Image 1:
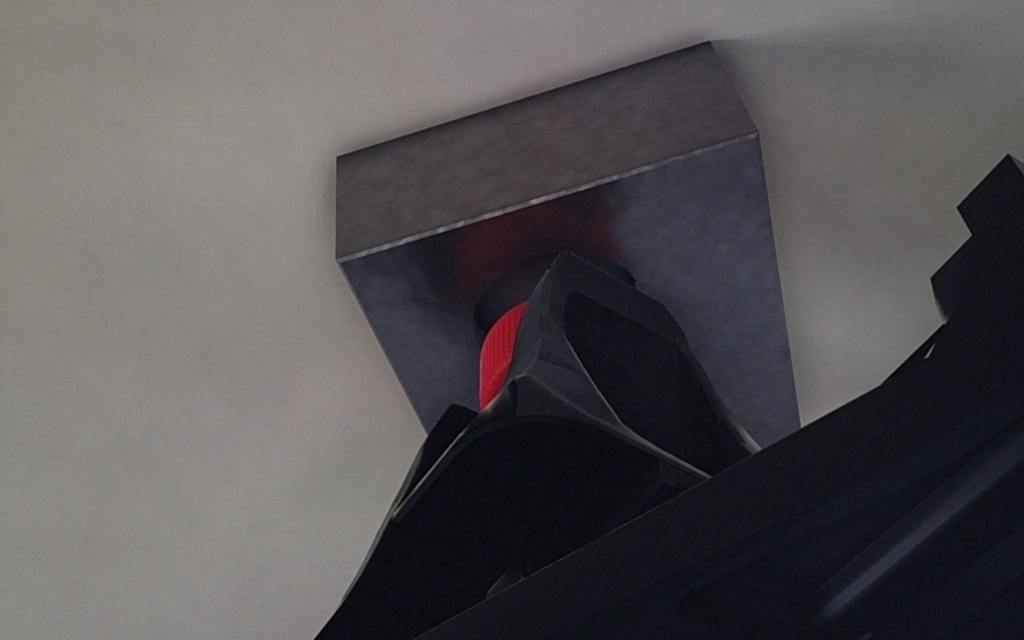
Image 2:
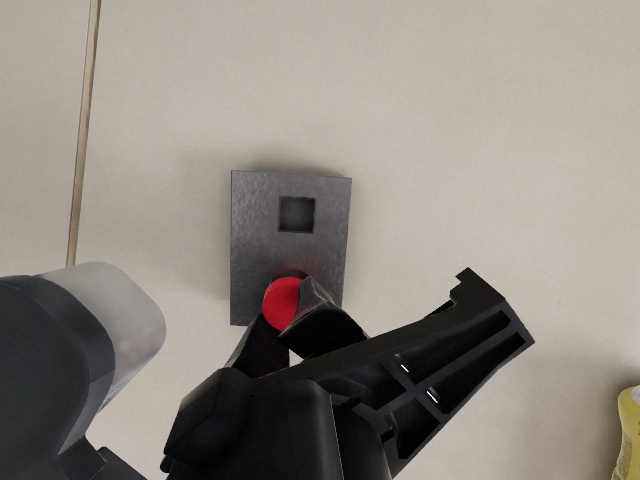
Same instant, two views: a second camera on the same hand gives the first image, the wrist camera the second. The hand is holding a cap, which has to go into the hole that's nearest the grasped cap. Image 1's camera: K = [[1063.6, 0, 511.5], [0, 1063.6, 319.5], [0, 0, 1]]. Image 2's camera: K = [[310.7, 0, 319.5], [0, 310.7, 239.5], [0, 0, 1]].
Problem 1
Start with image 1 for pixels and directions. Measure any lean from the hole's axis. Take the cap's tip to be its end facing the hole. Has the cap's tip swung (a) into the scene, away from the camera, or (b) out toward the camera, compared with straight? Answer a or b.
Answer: a
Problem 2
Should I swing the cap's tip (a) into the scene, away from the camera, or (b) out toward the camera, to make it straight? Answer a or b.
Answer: b
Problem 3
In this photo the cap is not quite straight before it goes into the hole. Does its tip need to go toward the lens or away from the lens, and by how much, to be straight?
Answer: Toward the lens, 5°
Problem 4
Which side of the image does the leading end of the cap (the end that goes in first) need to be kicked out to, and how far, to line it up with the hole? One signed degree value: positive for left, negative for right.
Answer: 6°
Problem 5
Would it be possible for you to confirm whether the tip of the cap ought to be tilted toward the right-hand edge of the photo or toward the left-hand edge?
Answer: It ought to be tilted toward the left-hand edge.
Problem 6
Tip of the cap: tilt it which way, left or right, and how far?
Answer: 6° to the left
